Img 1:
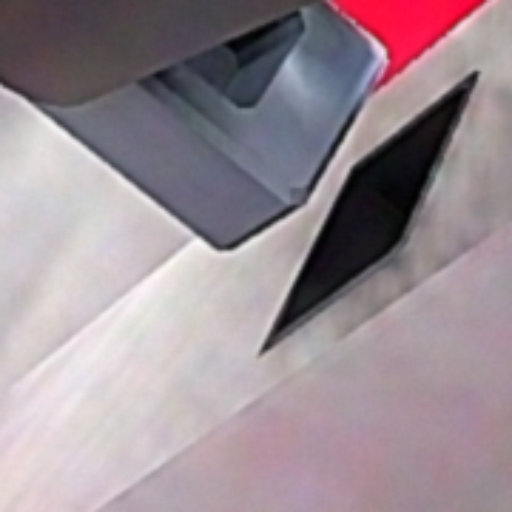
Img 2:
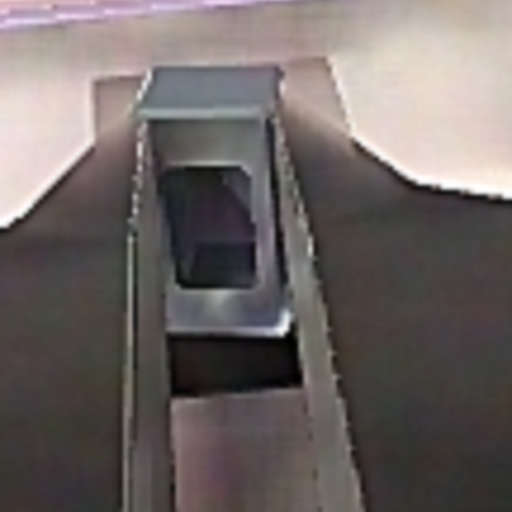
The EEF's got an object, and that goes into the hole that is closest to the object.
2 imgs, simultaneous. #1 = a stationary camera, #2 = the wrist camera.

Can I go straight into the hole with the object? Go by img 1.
No. Twist the object 13° counterclockwise, as seen from its rear end. Then push it straight in.
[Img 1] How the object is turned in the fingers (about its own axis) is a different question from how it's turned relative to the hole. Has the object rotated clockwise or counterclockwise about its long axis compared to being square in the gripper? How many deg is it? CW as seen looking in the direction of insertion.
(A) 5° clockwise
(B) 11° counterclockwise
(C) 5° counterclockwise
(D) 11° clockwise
D
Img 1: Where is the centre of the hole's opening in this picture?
(374, 205)
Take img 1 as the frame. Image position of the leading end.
(314, 154)
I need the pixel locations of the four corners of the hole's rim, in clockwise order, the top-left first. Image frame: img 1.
(354, 171), (470, 81), (398, 246), (272, 337)
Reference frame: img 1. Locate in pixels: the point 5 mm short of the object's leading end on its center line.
(234, 89)
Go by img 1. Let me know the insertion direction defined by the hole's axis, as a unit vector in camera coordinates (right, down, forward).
[0.73, 0.66, 0.18]
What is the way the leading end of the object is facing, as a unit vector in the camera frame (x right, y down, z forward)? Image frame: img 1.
[0.74, 0.64, 0.19]
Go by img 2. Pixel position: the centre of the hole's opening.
(231, 351)
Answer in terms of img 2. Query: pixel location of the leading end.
(230, 310)
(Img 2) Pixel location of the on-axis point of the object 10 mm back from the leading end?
(218, 201)
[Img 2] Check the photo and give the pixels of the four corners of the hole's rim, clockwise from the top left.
(152, 325), (299, 310), (315, 379), (157, 396)
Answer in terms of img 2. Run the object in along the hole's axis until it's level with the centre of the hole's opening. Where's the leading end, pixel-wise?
(233, 349)
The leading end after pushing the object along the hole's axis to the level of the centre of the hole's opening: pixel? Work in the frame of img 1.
(373, 205)
